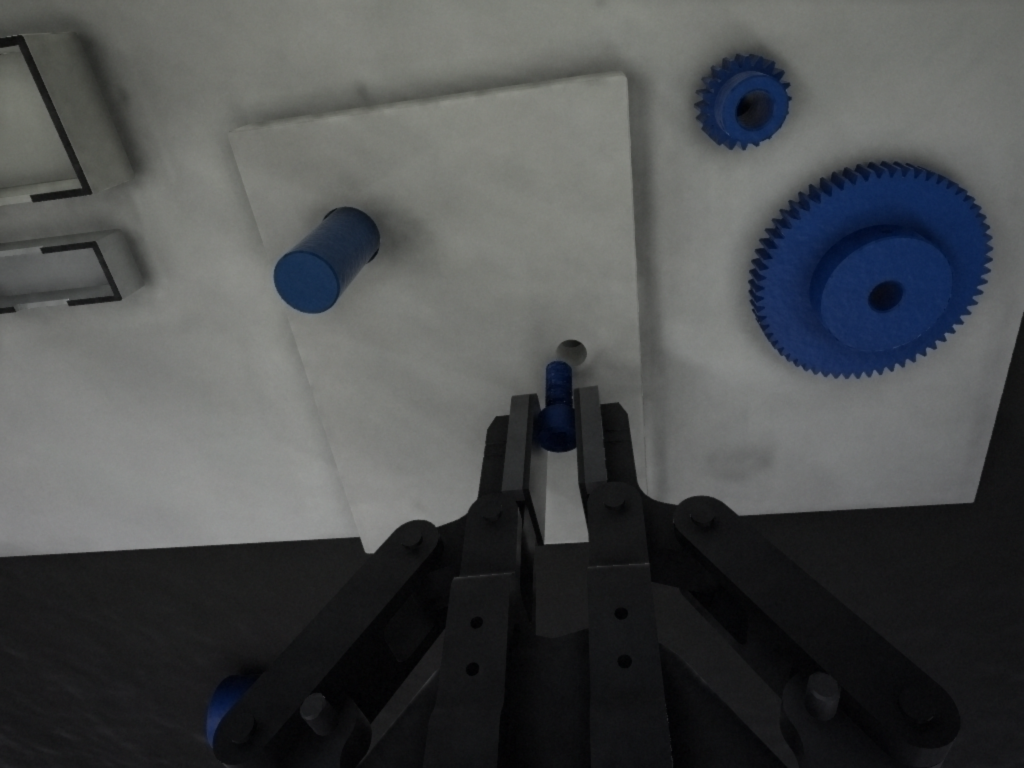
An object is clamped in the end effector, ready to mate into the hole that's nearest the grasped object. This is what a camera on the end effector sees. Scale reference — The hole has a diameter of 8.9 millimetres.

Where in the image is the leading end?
(558, 369)
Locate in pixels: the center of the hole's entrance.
(571, 353)
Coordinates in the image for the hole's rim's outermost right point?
(586, 353)
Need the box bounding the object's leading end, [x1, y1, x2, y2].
[545, 360, 572, 378]
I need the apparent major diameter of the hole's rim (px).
30 px
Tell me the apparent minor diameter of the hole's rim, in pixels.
27 px
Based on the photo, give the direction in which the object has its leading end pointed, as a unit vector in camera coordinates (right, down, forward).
[0.04, -0.74, 0.67]
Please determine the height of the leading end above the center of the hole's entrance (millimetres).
2.3 mm
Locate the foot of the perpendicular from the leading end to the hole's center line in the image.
(571, 357)
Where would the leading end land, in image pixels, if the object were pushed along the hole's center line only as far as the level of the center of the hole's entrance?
(558, 365)
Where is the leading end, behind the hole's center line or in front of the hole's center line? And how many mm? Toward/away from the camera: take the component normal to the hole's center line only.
Behind, 3.9 mm
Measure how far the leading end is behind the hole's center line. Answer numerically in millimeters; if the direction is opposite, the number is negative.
3.9
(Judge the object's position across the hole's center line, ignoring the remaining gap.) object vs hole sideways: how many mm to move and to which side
3.7 mm, right
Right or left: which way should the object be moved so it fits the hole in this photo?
right
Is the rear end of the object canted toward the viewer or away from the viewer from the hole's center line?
Away
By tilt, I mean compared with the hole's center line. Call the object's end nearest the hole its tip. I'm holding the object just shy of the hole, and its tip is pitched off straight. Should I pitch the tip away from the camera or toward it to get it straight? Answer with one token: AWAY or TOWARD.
AWAY
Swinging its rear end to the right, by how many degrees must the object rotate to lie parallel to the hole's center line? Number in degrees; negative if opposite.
-1
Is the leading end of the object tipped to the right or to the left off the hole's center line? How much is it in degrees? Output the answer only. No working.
Left, 1 deg
